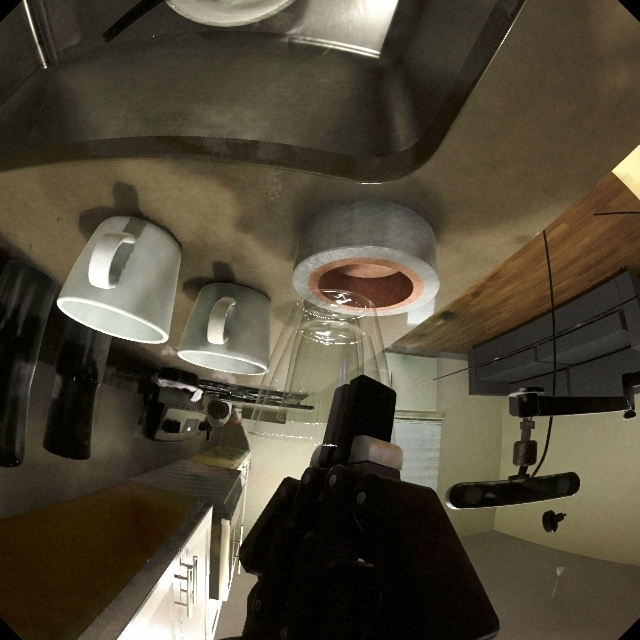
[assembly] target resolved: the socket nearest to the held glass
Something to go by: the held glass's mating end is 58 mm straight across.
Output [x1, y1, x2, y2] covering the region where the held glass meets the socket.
[170, 210, 470, 510]
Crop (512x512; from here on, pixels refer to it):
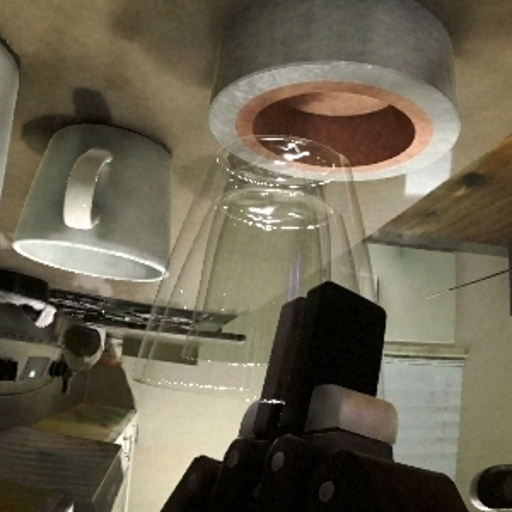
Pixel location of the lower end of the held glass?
(280, 162)
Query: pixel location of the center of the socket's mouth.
(333, 135)
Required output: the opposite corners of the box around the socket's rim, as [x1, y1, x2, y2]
[252, 91, 415, 167]
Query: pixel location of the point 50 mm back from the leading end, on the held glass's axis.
(268, 312)
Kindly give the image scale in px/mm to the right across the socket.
2.7
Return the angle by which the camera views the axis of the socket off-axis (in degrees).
63°
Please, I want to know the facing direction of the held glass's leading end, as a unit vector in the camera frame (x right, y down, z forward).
[0.09, -0.93, 0.35]
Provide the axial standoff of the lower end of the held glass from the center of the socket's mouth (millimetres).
17 mm
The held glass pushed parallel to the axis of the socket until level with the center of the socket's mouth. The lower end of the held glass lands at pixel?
(284, 119)
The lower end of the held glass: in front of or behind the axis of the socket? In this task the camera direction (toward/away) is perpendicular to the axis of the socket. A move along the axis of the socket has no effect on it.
in front
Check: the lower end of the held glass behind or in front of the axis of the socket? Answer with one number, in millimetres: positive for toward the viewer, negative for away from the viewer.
10
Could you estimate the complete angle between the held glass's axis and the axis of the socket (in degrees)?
0°
